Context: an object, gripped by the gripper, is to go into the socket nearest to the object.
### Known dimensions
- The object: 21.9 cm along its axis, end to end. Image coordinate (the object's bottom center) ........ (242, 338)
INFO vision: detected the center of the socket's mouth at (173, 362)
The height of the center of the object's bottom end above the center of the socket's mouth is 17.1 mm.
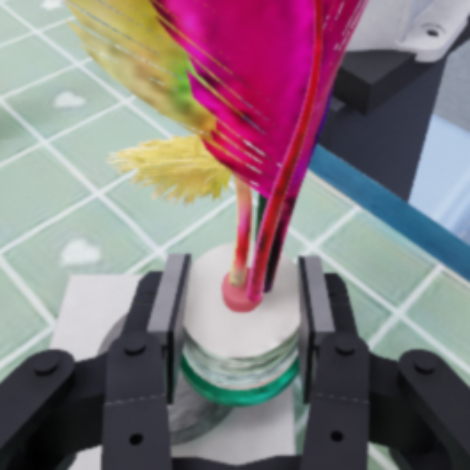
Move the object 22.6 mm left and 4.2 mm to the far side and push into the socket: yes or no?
Yes. It's already straight, so go ahead.
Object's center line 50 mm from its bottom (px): (242, 241)
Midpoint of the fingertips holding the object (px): (243, 292)
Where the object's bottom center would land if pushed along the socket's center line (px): (242, 366)
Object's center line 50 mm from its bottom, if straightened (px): (246, 239)
